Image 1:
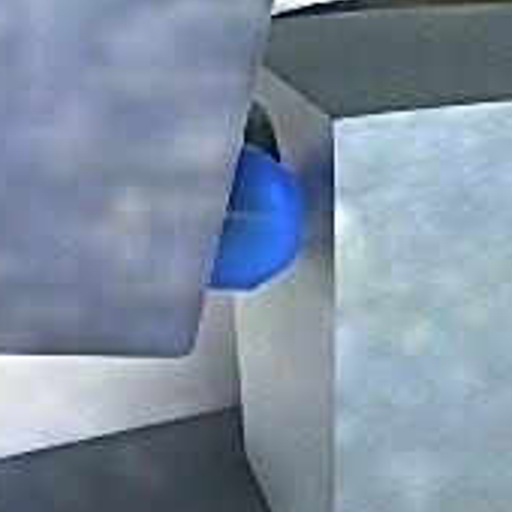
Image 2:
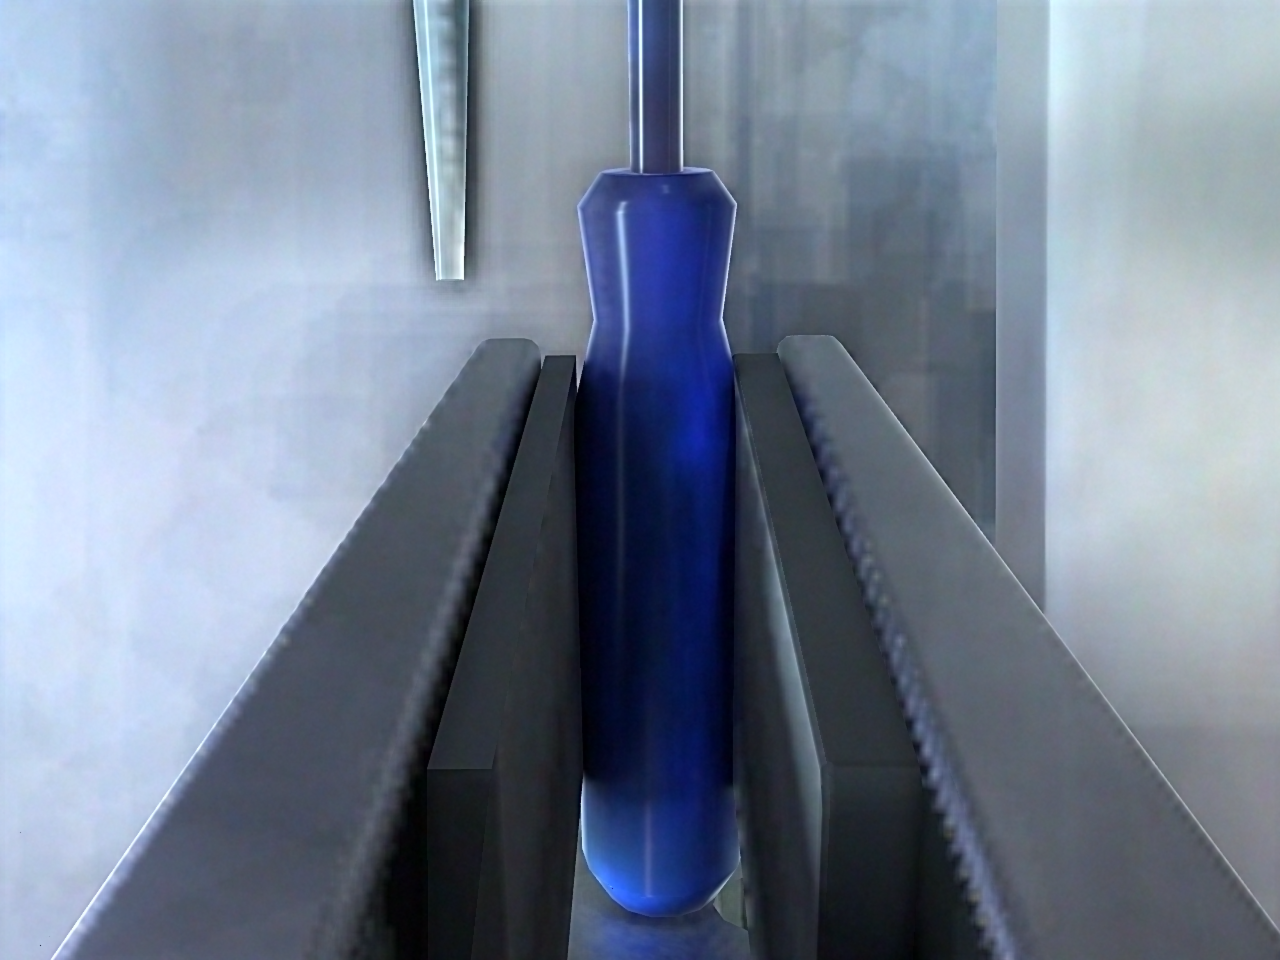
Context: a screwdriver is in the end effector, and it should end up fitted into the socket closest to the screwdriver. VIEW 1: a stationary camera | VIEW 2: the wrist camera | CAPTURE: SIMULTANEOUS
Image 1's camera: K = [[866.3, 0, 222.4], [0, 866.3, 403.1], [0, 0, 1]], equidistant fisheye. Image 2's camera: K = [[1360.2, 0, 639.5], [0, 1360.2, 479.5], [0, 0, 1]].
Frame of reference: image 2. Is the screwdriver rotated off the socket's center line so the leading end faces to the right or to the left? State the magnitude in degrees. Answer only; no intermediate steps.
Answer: 1.2° left

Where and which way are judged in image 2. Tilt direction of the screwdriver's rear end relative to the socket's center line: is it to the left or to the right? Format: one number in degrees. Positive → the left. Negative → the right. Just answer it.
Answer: -1.2

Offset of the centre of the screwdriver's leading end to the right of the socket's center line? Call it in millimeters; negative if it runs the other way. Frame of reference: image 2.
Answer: -10

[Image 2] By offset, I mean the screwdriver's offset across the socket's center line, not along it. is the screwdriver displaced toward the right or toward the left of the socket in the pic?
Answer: toward the left

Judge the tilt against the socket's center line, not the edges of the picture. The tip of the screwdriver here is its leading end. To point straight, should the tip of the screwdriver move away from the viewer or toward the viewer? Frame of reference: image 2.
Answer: toward
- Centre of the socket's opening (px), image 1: x=262, y=168
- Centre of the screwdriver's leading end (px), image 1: x=283, y=220
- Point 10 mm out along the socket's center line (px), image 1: x=152, y=187
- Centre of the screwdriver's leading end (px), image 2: x=663, y=883
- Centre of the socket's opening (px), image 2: x=801, y=903
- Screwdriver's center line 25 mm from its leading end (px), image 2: x=661, y=558
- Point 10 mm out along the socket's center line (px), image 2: x=800, y=765
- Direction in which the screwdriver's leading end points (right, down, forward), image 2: [0.01, 0.95, 0.31]
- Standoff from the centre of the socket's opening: 1 mm
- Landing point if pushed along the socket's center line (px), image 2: x=663, y=901
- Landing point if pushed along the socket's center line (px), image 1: x=299, y=218
